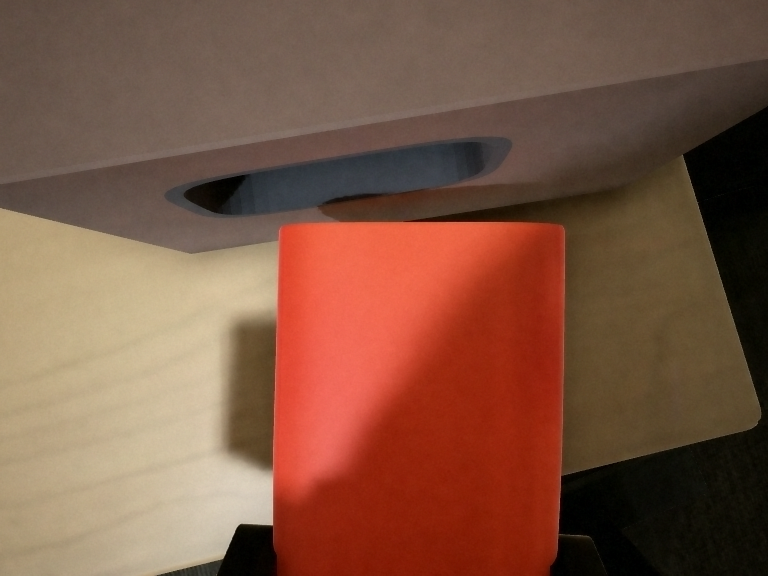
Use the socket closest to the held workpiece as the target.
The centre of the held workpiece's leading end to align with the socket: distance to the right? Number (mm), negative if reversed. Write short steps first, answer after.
Leading end at (418, 230), socket at (342, 183)
Gap along the axis ≈ 8.0 mm
Pushed straight in, it lands at (411, 178)
Its miss has a component of 69.0 px to the right
Scale that way ≈ 6.71 px/mm
Offset = 69.0 / 6.71 = 10.3 mm
So: -10.3
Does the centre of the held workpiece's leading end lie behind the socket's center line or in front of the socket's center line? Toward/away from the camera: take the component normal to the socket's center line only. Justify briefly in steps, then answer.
Leading end at (418, 230), socket at (342, 183)
Gap along the axis ≈ 8.0 mm
Pushed straight in, it lands at (411, 178)
Its miss has a component of 4.8 px away from the viewer
Scale that way ≈ 1.73 px/mm
Offset = 4.8 / 1.73 = 2.8 mm
So: Behind
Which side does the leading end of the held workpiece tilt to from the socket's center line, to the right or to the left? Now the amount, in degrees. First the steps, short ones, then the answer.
Leading end at (418, 230)
30 mm back along its center line: (415, 430)
If it were straight, that would be at (448, 429)
The difference has a component of 32.0 px to the left
At about 6.74 px/mm, that's 32.0 / 6.74 = 4.7 mm
Its rear end leans asin(4.7 / 30) = 9° that way, so its leading end points to the right
So: 9° right
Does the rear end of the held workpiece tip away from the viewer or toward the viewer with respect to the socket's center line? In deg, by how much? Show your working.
If it were straight, the held workpiece would be seen about 81° from end-on
It's seen about 82° from end-on
Its rear end leans 82 - 81 = 1° away from the viewer, so its leading end points toward the viewer
So: 1° away
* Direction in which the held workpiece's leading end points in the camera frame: [0.02, -1.00, 0.03]
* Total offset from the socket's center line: 10.6 mm
